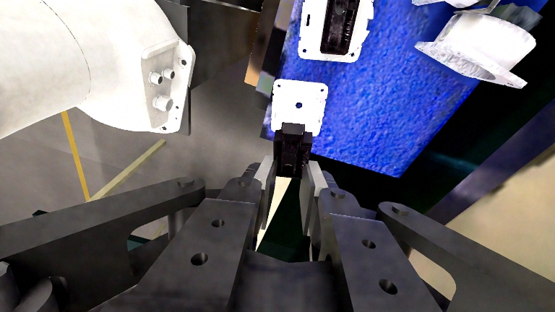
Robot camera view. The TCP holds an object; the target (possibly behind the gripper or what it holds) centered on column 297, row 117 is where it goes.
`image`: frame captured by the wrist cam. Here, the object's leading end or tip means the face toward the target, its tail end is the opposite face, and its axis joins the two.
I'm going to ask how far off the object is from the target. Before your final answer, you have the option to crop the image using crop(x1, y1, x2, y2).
crop(200, 10, 400, 210)
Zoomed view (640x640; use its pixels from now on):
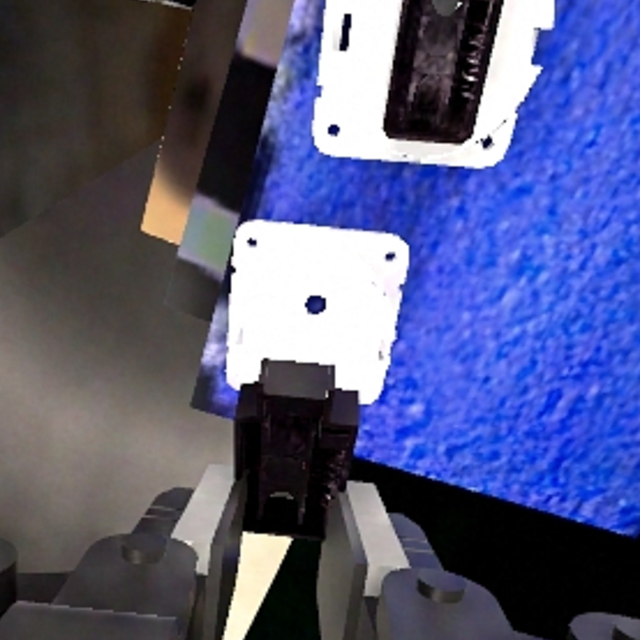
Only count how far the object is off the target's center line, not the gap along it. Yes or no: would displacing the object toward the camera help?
No
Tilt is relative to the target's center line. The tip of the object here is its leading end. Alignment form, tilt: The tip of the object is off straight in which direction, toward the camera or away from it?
The tip is off straight by 16° toward the camera.
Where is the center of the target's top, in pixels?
[310, 343]
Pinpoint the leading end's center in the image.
[293, 441]
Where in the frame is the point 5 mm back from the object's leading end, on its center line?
[291, 464]
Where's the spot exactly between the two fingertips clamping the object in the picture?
[283, 542]
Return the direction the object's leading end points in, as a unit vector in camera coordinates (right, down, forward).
[0.12, -0.76, 0.64]
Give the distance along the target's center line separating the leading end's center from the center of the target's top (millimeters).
61.3
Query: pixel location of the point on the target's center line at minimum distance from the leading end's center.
[305, 485]
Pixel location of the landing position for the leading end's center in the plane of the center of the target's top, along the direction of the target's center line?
[303, 308]
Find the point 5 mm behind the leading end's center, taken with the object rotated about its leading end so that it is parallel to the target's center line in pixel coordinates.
[292, 457]
